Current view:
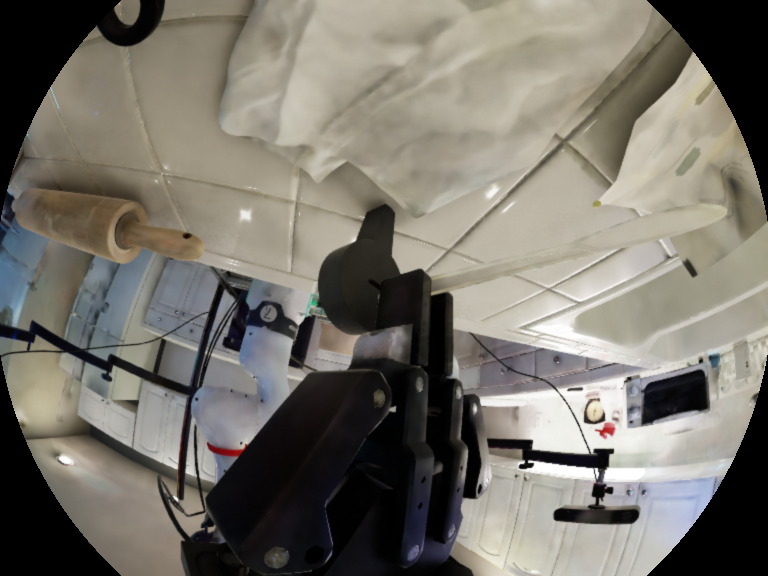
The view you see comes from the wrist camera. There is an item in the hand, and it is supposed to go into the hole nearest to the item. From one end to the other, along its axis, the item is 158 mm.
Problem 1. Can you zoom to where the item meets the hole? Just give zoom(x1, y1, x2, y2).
zoom(350, 260, 450, 360)
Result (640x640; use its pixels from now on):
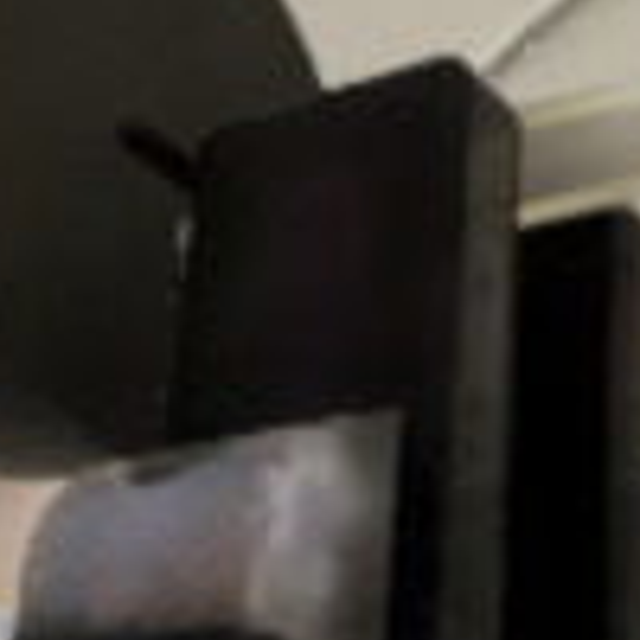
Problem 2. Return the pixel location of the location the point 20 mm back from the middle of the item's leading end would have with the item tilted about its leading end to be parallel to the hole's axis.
(409, 204)
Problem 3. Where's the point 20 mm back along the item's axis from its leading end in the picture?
(407, 197)
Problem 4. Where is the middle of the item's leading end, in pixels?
(187, 249)
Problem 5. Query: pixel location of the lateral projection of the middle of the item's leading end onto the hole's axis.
(189, 155)
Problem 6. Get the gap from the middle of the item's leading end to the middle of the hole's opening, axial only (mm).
2
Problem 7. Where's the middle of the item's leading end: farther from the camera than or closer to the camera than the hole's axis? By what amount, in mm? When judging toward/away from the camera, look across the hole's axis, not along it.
3 mm closer
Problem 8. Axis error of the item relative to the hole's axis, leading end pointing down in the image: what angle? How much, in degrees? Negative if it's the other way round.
+1
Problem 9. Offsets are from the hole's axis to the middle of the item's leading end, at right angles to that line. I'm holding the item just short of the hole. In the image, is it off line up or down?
down
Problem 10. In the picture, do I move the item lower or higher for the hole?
Move it higher in the picture.
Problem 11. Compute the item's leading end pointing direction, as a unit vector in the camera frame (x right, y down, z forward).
[-0.76, 0.20, 0.62]
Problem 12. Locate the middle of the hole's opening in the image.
(167, 160)
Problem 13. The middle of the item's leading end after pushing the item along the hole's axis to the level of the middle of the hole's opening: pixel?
(166, 253)
